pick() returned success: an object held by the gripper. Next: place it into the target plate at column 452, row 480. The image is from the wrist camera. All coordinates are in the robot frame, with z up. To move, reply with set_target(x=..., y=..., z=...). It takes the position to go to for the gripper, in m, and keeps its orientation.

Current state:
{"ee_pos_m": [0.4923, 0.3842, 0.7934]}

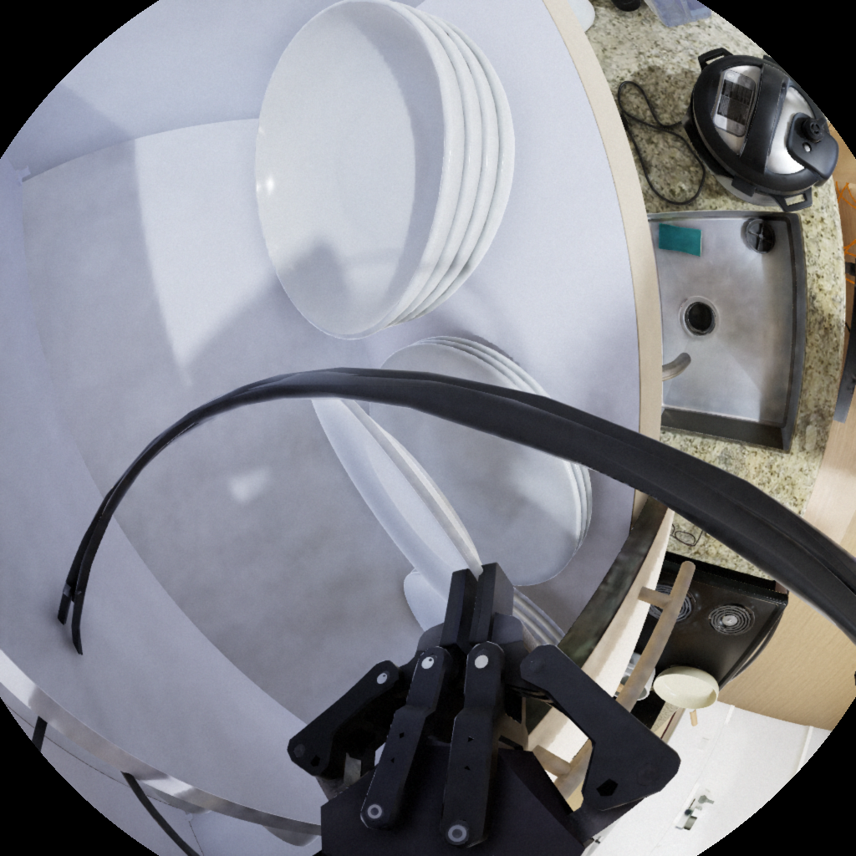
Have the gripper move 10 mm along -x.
set_target(x=0.4823, y=0.3842, z=0.7934)
